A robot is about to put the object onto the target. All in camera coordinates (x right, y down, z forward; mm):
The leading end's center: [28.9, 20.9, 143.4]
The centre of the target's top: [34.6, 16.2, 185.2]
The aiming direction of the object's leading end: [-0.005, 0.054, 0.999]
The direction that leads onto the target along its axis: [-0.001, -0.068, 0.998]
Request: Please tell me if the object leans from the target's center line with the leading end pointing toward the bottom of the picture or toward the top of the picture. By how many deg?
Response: 7° down
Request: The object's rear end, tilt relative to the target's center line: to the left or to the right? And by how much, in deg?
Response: 0°
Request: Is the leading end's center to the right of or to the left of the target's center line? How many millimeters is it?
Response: 5.7 mm left
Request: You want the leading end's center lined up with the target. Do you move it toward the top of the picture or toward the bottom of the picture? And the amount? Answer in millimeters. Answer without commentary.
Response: 1.8 mm up
